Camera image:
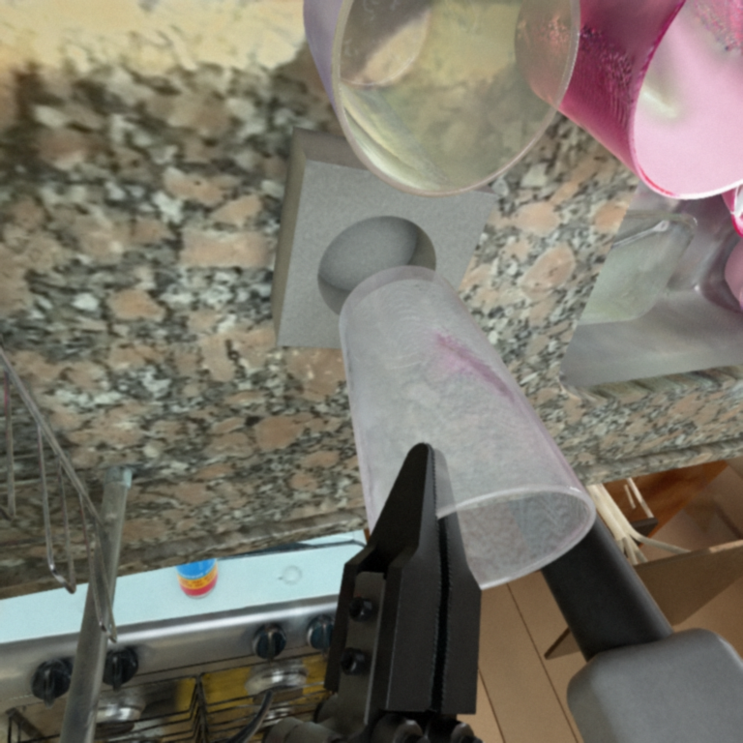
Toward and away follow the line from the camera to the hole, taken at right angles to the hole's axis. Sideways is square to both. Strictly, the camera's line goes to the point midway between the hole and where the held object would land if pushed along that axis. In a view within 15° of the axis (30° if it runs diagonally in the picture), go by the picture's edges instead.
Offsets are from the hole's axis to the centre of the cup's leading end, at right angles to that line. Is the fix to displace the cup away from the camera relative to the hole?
No
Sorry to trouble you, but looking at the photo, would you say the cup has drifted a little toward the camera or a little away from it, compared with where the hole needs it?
away
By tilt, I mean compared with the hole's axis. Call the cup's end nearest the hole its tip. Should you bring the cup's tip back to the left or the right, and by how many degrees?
The left, 3°
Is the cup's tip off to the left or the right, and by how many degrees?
The right, 3°
